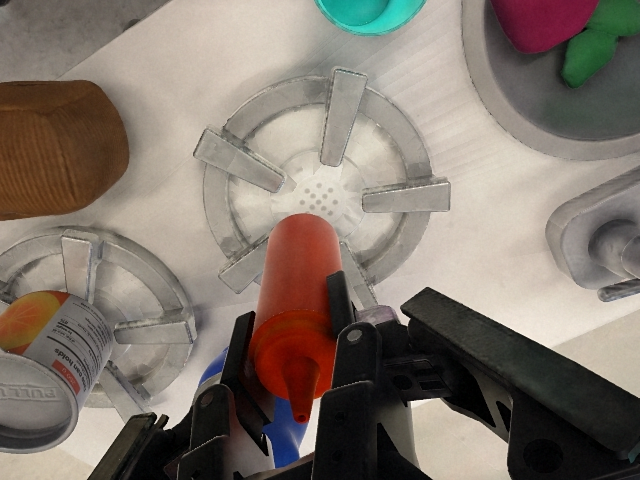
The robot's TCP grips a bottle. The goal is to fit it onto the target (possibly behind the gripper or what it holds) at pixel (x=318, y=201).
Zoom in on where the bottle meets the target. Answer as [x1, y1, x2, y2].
[120, 100, 440, 420]
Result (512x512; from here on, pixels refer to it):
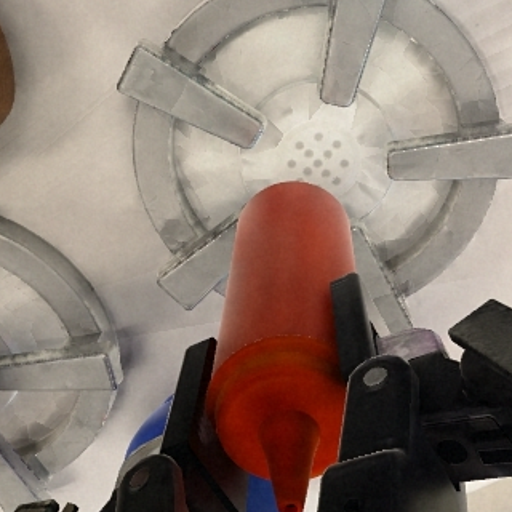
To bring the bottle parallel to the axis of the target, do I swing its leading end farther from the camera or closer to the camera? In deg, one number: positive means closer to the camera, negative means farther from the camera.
-2
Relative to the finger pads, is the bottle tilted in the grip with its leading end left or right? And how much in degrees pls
0 degrees
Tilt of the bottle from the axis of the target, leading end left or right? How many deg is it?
0 degrees
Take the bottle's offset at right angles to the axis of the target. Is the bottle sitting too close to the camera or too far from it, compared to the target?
Too far
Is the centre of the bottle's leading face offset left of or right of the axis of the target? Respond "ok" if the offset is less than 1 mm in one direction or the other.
Left
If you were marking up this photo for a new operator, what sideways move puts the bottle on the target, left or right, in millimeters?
Right, 8 mm
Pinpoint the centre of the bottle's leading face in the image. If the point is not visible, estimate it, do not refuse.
x=293, y=232
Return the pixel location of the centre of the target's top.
x=317, y=162
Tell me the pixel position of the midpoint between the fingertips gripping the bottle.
x=289, y=338
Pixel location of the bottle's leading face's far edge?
x=294, y=282
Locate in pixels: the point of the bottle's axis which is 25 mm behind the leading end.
x=293, y=270
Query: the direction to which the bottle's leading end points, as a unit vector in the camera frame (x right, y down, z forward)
[-0.03, -0.42, 0.91]
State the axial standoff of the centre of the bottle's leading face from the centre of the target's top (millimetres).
34
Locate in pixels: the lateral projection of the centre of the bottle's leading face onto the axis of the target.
x=319, y=197
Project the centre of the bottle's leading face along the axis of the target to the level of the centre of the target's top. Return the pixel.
x=294, y=193
